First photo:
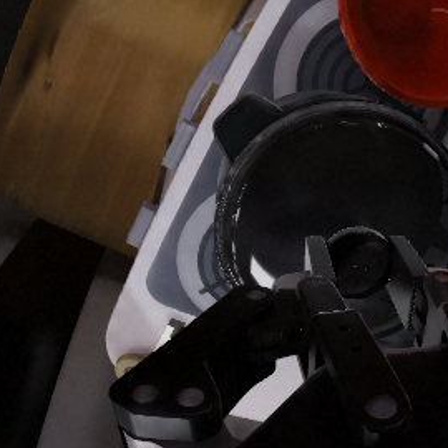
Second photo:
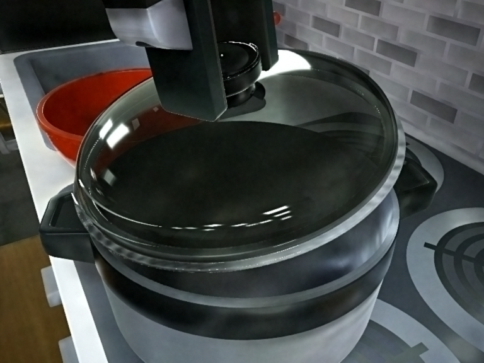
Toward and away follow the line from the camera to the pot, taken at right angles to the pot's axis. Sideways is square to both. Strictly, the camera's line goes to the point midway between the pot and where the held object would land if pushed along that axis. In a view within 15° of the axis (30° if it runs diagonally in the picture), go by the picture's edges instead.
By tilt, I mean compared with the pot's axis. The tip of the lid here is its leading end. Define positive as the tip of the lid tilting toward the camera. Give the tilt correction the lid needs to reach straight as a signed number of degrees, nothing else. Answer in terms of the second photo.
6
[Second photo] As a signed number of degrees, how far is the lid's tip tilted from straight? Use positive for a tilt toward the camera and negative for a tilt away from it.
-6°
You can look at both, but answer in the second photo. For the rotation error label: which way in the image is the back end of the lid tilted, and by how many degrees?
Left, 10°
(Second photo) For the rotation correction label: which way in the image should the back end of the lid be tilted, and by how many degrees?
Right, 10°
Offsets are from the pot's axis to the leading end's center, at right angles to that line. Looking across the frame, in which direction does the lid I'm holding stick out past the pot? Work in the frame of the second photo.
To the left.
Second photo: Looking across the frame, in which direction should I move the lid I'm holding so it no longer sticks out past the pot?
To the right.
